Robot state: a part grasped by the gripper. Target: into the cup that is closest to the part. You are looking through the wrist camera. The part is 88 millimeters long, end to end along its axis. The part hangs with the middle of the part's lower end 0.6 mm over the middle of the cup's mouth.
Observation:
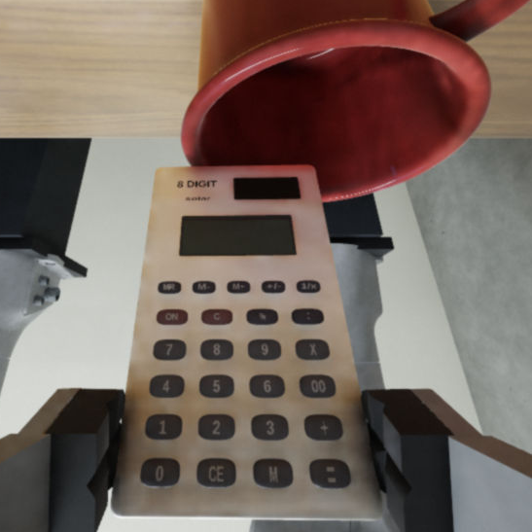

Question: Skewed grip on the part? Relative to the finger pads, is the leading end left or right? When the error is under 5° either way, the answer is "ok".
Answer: ok
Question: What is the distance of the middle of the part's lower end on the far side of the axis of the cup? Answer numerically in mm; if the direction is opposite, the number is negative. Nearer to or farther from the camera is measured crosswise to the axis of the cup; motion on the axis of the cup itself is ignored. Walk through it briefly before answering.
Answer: Leading end at [236, 168], cup at [320, 150]
Gap along the axis ≈ 0.6 mm
Pushed straight in, it lands at [236, 167]
Its miss has a component of 8.5 px to the far side
Scale that way ≈ 1.49 px/mm
Offset = 8.5 / 1.49 = 5.7 mm
Answer: 5.7
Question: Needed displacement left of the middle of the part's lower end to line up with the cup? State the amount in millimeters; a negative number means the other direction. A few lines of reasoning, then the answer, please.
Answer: Leading end at [236, 168], cup at [320, 150]
Gap along the axis ≈ 0.6 mm
Pushed straight in, it lands at [236, 167]
Its miss has a component of 85.4 px left
Scale that way ≈ 2.97 px/mm
Offset = 85.4 / 2.97 = 28.8 mm
Answer: -28.8
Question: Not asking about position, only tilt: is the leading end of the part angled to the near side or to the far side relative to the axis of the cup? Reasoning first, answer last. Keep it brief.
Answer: If it were straight, the part would be seen about 61° from end-on
It's seen about 54° from end-on
Its back end leans 61 - 54 = 7° to the near side, so its leading end points to the far side
Answer: far side
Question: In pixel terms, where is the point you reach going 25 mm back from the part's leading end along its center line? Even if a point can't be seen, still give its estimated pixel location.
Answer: [236, 233]
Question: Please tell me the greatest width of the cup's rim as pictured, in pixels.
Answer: 284
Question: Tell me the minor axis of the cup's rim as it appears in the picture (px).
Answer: 146
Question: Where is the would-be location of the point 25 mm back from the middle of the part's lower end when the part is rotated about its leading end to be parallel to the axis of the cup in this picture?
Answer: [237, 237]
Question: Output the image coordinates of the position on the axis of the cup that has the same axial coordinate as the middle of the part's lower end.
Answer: [320, 152]
